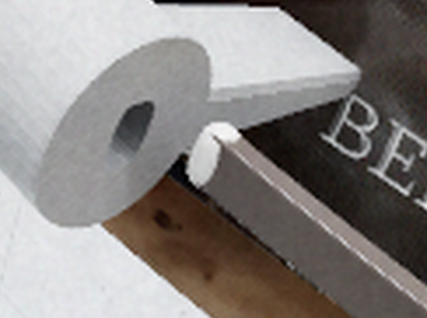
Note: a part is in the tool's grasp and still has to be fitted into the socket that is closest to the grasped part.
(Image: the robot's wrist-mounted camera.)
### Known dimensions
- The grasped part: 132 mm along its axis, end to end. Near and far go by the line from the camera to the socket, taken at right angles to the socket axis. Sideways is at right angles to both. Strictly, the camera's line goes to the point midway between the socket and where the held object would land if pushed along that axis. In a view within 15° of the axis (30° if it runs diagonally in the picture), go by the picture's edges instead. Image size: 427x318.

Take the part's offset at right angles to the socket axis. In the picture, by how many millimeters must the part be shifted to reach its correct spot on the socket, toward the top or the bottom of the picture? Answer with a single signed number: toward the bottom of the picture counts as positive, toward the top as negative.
+5.6 mm

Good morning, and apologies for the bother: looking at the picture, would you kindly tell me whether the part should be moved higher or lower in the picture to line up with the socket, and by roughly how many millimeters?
Lower, by 5.6 mm

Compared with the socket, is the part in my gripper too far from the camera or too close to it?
It's too far from the camera.
